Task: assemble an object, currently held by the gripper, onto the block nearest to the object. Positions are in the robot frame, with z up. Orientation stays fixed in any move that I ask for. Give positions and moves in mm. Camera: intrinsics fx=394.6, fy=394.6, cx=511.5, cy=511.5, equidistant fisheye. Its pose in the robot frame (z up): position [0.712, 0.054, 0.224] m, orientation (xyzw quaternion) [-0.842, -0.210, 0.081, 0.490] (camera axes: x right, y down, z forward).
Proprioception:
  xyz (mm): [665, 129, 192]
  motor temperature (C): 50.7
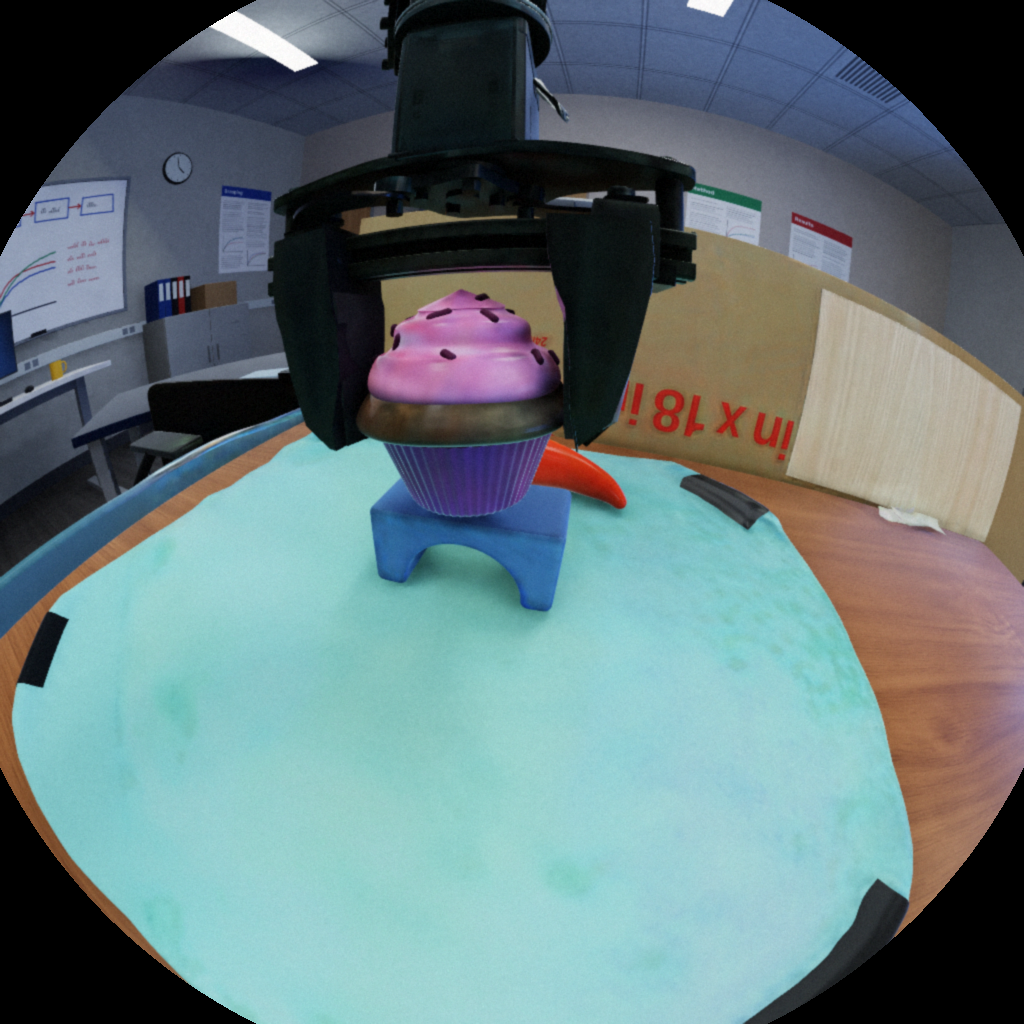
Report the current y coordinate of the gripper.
129
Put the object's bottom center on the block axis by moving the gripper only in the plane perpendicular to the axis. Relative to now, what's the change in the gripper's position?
[-6, 14, 0]
